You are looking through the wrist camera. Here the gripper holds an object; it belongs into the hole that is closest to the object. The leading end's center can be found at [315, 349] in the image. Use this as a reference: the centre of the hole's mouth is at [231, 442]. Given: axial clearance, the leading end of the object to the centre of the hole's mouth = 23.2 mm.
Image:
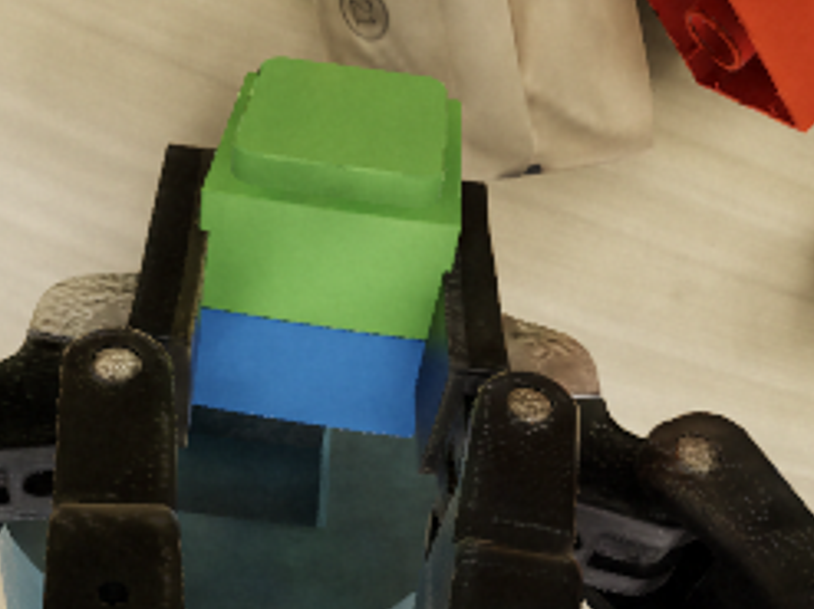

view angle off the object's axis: 46.9°
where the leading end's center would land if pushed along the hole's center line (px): [299, 447]
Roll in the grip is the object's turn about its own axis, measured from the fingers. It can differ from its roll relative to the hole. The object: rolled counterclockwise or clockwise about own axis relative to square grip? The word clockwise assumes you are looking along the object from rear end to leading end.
clockwise
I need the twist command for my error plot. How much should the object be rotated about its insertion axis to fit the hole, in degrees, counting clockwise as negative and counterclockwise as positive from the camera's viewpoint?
4.7°
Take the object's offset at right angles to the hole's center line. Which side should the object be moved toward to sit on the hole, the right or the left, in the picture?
left
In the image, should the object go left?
Yes
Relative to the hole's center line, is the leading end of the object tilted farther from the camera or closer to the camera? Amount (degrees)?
0.1° farther
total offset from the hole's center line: 11.2 mm
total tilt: 0.6°
